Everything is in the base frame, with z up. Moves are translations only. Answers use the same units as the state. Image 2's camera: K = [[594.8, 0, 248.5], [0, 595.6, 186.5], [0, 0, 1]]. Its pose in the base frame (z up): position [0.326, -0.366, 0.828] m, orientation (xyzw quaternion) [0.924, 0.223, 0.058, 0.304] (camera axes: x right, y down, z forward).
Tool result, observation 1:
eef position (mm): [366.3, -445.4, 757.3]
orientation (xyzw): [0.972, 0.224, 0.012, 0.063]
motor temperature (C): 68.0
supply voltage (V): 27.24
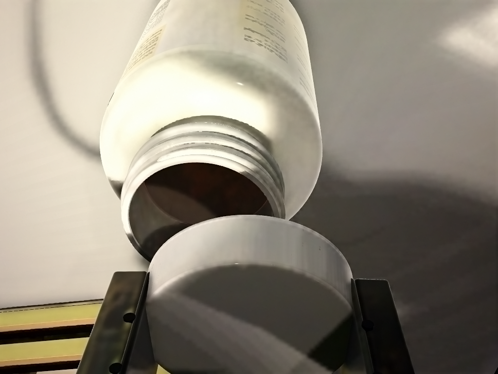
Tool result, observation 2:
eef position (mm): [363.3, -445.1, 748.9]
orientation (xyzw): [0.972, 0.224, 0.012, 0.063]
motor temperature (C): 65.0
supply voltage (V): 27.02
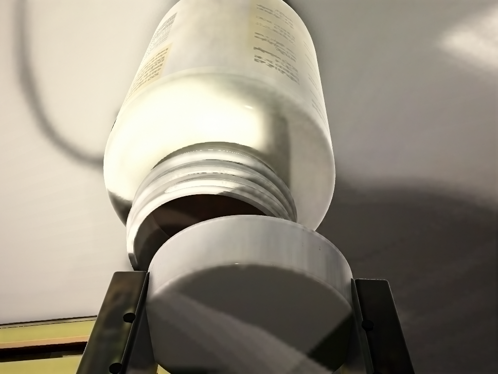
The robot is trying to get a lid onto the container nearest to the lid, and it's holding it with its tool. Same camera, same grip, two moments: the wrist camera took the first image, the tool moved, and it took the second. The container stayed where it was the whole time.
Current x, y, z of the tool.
[363.3, -445.1, 748.9]
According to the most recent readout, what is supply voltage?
27.02 V
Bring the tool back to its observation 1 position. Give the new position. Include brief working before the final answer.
Now at [363.3, -445.1, 748.9]
Move by [3.0, -0.3, 8.4]
x: 363.3 + 3.0 = 366.3
y: -445.1 - 0.3 = -445.4
z: 748.9 + 8.4 = 757.3
Answer: [366.3, -445.4, 757.3]
